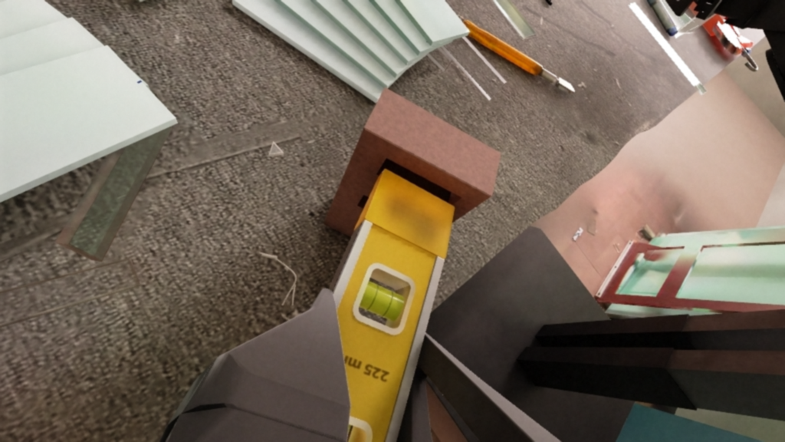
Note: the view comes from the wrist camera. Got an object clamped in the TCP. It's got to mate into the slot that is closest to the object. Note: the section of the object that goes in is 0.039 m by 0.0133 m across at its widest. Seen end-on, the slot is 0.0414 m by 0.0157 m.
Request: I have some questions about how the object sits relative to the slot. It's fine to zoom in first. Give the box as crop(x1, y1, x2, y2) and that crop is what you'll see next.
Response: crop(170, 92, 520, 442)
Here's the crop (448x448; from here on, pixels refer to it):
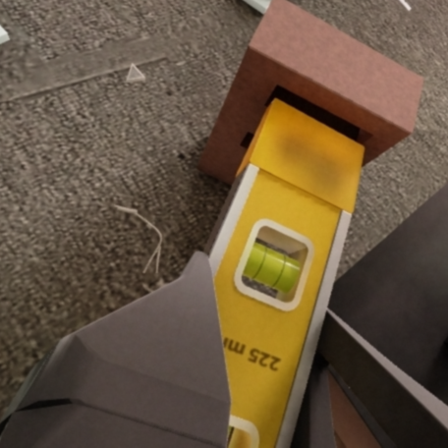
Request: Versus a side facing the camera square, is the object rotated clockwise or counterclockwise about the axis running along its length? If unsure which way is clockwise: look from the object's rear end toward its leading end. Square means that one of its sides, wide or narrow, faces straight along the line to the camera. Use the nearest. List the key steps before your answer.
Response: Across its leading end, its midline runs from (271, 102) to (359, 150)
Square to the camera, that would run from (267, 109) to (365, 143)
So it's rolled about 16° clockwise
=> Clockwise
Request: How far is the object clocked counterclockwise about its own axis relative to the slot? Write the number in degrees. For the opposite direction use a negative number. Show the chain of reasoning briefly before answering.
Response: Across its leading end, its midline runs from (271, 102) to (359, 150)
Matched to the slot, that would run from (270, 103) to (360, 149)
So it's rolled about 2° clockwise
=> -2
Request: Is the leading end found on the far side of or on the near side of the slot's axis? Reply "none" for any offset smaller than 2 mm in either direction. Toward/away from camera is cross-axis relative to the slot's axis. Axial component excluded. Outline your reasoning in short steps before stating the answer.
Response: Leading end at (316, 126), slot at (317, 119)
Gap along the axis ≈ 5.0 mm
Pushed straight in, it lands at (320, 116)
Its miss has a component of 3.8 px to the near side
Scale that way ≈ 1.51 px/mm
Offset = 3.8 / 1.51 = 2.5 mm
=> Near side
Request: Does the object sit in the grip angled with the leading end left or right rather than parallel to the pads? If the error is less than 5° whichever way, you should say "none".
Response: none
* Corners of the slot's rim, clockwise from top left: (277, 84), (373, 135), (353, 150), (264, 105)
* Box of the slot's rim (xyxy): [264, 84, 373, 150]
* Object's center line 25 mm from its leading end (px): (296, 183)
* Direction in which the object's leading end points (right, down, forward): [0.31, -0.83, 0.46]
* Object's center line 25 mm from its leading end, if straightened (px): (296, 183)
